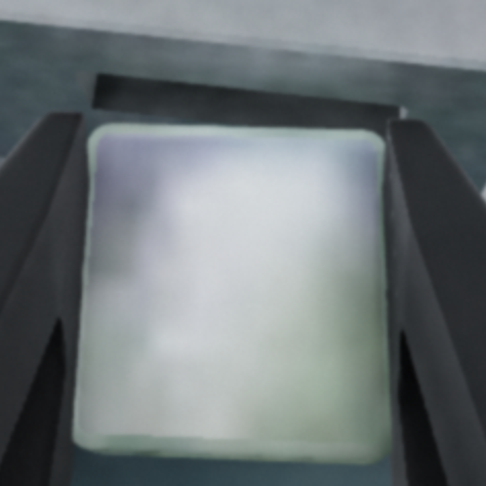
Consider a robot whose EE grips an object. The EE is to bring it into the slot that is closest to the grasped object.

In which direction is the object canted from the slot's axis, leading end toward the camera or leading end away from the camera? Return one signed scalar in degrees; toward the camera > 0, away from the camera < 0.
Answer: -1
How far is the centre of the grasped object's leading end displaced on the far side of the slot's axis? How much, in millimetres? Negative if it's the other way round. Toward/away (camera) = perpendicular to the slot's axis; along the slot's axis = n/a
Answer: -4.2
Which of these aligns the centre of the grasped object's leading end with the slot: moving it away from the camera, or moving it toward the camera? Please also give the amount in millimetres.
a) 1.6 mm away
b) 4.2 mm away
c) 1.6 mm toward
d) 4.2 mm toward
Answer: b
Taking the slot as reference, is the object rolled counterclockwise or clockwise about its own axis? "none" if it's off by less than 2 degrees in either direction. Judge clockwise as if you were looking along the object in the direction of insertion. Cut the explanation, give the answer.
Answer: none
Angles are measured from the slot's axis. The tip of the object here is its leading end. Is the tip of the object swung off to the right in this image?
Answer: No.
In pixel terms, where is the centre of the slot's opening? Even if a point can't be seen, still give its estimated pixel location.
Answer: (240, 107)
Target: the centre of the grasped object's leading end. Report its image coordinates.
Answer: (238, 137)
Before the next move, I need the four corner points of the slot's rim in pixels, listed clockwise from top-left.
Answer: (71, 70), (408, 107), (398, 142), (91, 108)
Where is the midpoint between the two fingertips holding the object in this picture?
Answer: (235, 174)
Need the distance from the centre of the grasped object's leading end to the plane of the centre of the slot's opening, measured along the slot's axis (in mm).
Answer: 3.5 mm
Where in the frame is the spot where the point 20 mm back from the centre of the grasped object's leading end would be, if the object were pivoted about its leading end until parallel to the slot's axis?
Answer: (209, 403)
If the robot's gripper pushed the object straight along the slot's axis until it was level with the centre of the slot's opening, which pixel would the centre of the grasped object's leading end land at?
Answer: (242, 95)
